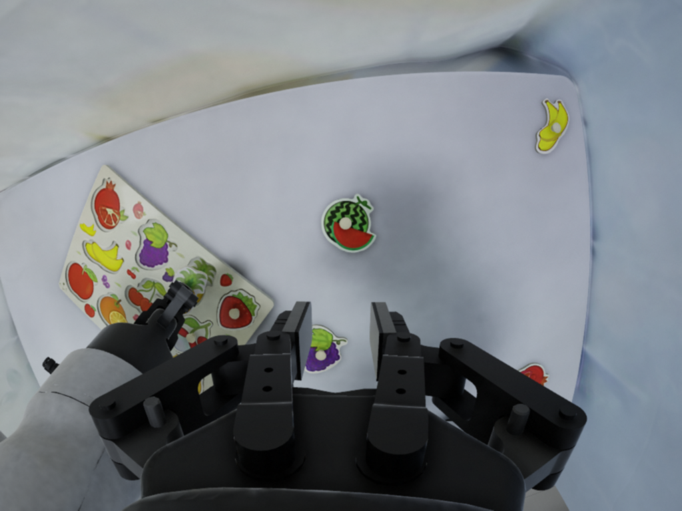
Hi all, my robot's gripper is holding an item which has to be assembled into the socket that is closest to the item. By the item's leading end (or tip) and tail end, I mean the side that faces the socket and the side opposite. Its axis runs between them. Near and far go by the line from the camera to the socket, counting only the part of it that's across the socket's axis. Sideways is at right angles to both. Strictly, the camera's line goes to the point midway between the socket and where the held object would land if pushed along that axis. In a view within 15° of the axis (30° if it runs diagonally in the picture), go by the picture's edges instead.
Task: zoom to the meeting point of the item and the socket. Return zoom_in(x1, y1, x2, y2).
zoom_in(140, 230, 240, 330)
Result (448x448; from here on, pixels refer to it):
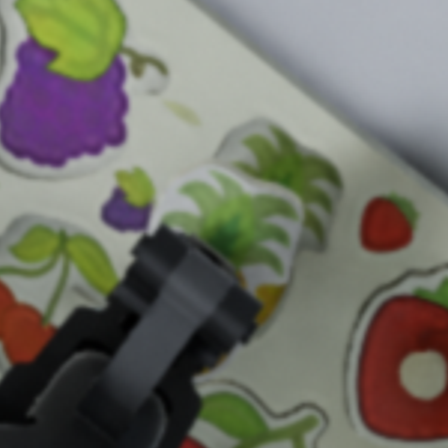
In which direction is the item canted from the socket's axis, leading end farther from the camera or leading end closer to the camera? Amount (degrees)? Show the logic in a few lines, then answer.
Leading end at (203, 275)
10 mm back along its center line: (199, 297)
If it were straight, that would be at (186, 288)
The difference has a component of 3.7 px closer to the camera
At about 3.22 px/mm, that's 3.7 / 3.22 = 1.1 mm
Its tail end leans asin(1.1 / 10) = 6° that way, so its leading end points farther from the camera
=> 6° farther
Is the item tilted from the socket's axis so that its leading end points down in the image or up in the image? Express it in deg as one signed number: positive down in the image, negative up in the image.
-22
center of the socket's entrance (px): (245, 237)
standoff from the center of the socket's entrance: 29.4 mm
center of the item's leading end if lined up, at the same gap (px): (197, 271)
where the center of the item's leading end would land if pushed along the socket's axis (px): (251, 241)
